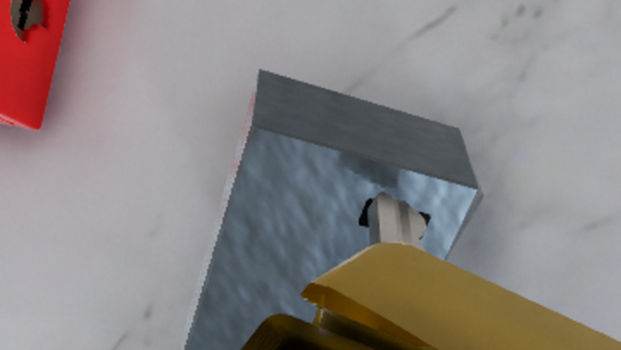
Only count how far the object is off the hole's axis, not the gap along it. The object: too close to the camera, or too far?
Too close
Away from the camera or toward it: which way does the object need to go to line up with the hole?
away
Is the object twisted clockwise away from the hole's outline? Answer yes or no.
Yes
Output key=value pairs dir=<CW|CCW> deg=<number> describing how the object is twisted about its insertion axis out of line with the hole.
dir=CW deg=7
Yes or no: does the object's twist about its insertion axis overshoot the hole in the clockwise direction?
Yes
